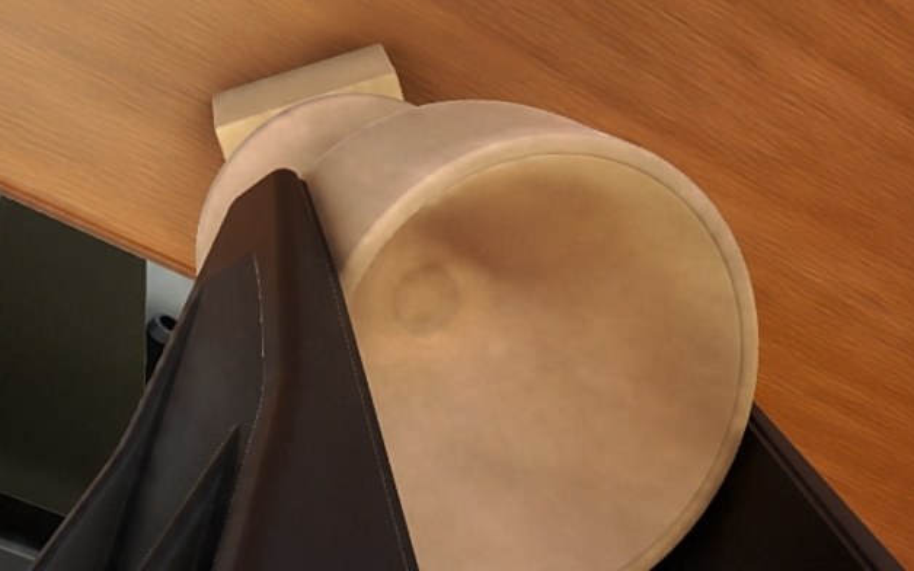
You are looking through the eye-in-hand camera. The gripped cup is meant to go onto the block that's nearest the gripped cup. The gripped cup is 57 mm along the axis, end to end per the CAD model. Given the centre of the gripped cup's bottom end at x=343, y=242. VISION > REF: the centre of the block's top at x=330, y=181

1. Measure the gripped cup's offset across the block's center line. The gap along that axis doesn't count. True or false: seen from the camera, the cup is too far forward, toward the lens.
True

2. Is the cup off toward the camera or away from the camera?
toward the camera

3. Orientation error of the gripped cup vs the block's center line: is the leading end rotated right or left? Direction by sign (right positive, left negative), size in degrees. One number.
-14.1

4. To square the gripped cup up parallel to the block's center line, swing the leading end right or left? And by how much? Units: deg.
Right, 14.1°

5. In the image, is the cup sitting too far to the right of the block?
No

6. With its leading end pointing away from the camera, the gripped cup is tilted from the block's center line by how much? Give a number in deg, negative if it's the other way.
10.0

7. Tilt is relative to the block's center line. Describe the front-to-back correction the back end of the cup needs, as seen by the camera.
Leaning away from the camera

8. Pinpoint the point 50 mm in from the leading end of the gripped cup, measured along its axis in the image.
x=510, y=362

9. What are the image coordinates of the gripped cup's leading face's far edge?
x=390, y=375

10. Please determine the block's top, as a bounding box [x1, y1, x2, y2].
[212, 70, 441, 286]

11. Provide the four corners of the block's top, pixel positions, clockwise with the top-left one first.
x=212, y=128, x=397, y=70, x=441, y=231, x=267, y=286

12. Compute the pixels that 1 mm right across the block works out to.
6.4

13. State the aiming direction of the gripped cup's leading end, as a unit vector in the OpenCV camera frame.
[-0.32, -0.12, 0.94]

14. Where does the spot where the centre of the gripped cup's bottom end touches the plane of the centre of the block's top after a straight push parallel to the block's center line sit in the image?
x=321, y=166

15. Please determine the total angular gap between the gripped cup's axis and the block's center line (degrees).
17.2°
